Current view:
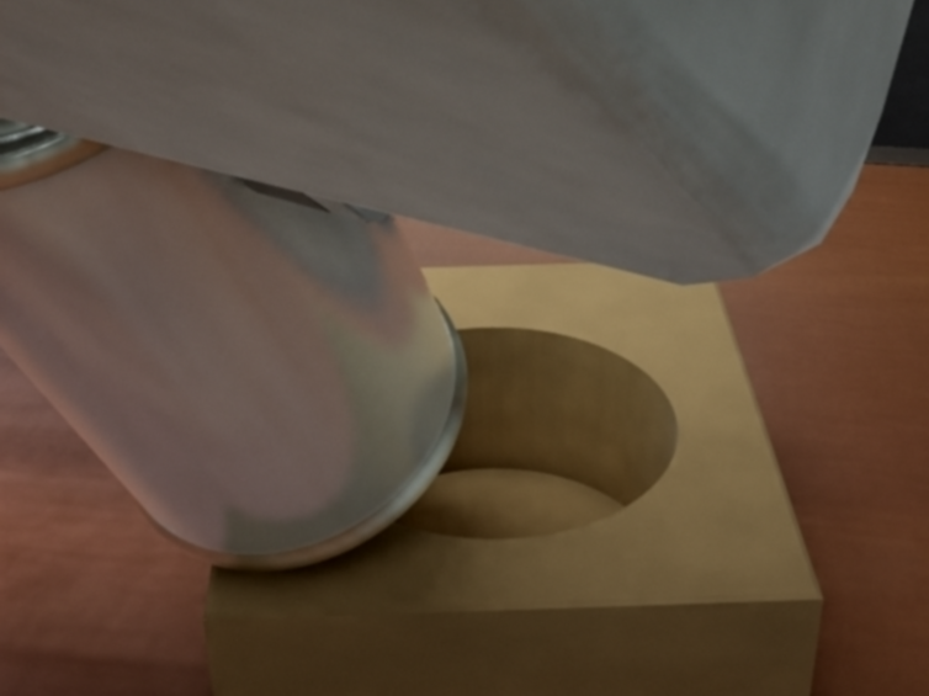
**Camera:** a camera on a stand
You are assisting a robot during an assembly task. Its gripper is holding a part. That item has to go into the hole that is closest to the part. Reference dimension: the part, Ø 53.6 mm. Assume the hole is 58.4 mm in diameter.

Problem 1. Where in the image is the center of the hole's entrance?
(494, 422)
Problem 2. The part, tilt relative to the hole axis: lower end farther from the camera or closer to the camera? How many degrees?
farther, 23 degrees
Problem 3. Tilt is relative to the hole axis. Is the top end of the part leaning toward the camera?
Yes
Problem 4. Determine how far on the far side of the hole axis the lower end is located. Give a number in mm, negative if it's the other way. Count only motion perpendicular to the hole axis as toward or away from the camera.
-11
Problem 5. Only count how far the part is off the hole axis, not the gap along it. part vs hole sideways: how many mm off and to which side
31 mm, left
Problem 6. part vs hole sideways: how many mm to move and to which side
31 mm, right
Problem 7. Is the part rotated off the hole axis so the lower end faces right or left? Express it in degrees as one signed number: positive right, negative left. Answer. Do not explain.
15
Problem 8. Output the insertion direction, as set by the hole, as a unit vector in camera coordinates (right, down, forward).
[0.01, 0.85, 0.53]
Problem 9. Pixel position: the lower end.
(294, 409)
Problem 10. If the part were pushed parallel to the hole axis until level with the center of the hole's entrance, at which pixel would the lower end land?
(300, 474)
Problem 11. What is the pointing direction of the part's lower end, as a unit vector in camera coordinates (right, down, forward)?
[0.25, 0.55, 0.80]
